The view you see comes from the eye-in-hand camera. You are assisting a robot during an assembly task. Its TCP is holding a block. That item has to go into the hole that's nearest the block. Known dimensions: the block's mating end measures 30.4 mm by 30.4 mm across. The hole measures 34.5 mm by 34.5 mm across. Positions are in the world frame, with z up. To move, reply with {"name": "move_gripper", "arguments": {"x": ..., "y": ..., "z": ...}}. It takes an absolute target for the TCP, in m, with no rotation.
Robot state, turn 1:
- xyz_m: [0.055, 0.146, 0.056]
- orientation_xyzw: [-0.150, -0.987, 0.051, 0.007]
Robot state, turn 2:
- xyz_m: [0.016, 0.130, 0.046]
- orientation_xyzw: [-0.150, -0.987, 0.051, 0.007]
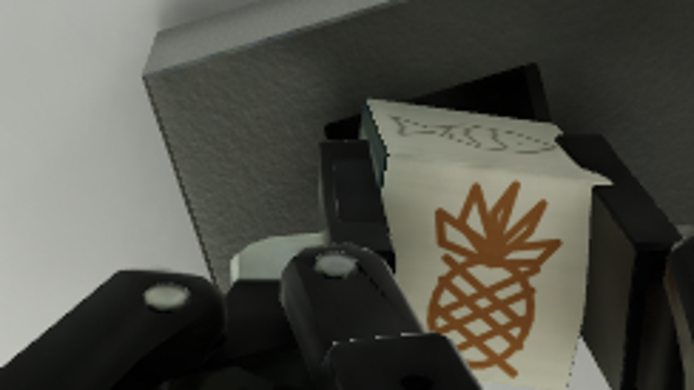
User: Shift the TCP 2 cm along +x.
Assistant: {"name": "move_gripper", "arguments": {"x": 0.036, "y": 0.130, "z": 0.046}}
